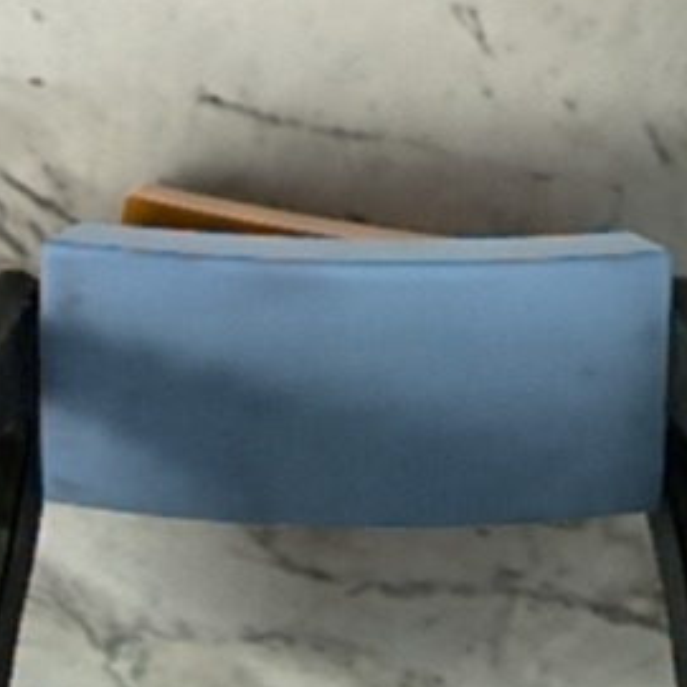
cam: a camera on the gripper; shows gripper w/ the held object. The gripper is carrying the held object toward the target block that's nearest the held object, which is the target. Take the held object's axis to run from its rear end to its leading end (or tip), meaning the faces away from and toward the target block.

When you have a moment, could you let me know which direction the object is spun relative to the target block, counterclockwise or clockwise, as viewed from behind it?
Counterclockwise
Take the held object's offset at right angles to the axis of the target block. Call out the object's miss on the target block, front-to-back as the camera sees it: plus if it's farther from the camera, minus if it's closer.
-2 mm
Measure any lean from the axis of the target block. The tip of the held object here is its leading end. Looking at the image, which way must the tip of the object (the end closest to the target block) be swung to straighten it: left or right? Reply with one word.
left
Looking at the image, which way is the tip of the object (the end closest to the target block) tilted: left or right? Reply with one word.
right
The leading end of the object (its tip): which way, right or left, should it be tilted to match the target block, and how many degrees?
Left, 4°
